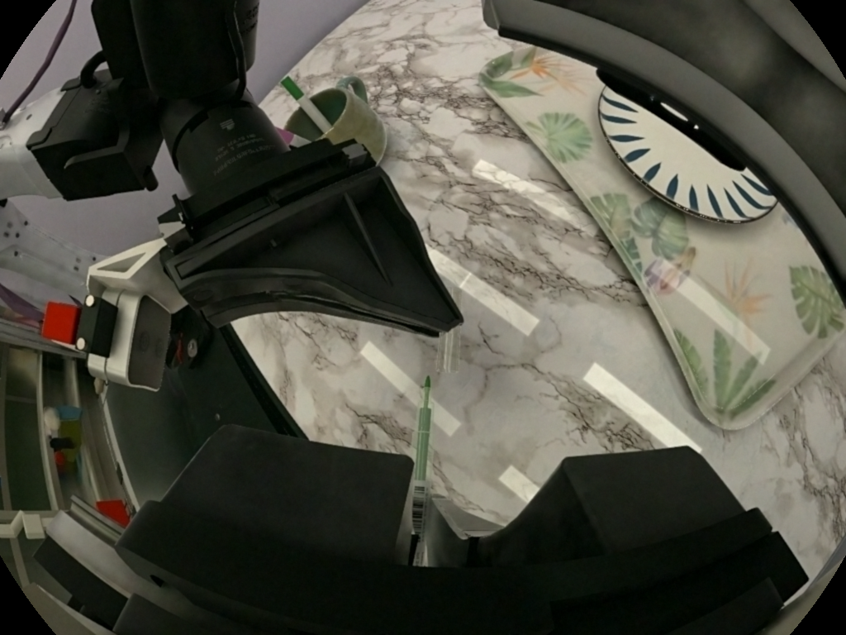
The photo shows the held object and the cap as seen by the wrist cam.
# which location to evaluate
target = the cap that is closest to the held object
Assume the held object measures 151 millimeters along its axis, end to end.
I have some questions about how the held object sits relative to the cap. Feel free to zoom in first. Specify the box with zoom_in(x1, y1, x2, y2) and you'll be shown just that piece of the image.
zoom_in(390, 340, 490, 440)
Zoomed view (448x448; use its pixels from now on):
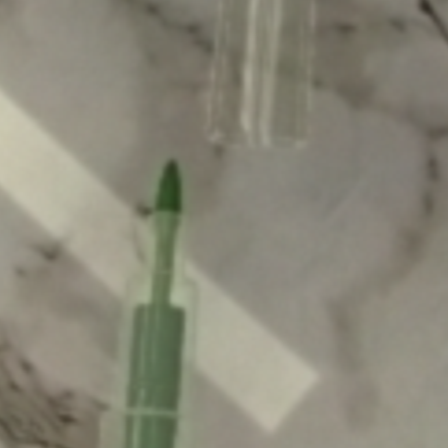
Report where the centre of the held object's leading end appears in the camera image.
[172, 159]
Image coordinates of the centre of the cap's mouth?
[256, 141]
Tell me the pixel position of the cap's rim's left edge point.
[215, 137]
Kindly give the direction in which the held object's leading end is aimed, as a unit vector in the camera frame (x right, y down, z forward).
[0.08, -0.88, 0.46]
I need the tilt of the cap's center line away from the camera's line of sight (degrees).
81°
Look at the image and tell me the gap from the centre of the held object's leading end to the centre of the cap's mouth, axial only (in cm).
0.25 cm
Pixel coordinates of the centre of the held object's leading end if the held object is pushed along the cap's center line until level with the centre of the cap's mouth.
[174, 135]
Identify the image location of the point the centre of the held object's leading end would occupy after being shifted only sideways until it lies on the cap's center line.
[254, 165]
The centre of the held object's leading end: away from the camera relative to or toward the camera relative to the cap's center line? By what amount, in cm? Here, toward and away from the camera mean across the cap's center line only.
Hard to tell from this view: somewhere between 0.80 cm toward and 0.30 cm away. I'd look again from closer, or from another side.
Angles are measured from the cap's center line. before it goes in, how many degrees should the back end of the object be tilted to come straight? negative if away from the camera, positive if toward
-10°
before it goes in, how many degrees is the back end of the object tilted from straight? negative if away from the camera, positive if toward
+10°
